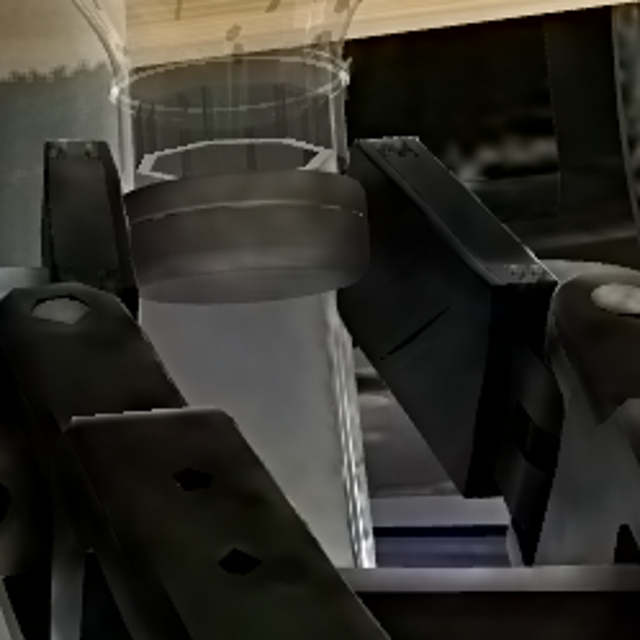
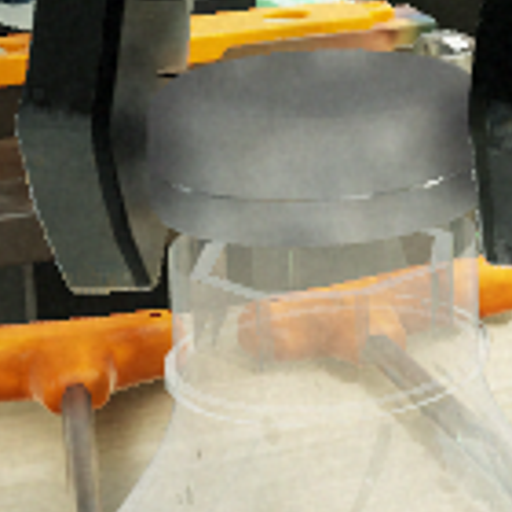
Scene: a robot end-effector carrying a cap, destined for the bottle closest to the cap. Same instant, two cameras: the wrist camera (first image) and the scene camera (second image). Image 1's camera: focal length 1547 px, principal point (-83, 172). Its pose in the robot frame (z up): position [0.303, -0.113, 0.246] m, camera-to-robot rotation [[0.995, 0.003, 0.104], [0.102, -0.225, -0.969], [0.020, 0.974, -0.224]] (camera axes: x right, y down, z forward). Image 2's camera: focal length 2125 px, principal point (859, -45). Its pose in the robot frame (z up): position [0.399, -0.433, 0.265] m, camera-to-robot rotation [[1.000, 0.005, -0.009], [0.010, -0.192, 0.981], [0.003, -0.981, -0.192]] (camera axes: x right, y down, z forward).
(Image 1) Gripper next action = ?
It's lined up and straight, so guide it straight on.
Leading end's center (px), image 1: (235, 198)
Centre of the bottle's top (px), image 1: (232, 161)
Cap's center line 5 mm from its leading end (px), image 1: (239, 244)
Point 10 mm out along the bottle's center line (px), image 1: (238, 253)
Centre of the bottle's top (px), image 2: (325, 254)
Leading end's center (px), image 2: (322, 197)
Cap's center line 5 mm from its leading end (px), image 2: (320, 136)
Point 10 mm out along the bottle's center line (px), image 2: (319, 133)
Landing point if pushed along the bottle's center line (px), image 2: (324, 248)
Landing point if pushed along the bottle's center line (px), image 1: (232, 158)
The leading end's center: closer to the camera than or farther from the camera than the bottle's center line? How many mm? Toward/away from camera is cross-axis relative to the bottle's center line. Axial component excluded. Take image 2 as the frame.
1.5 mm farther
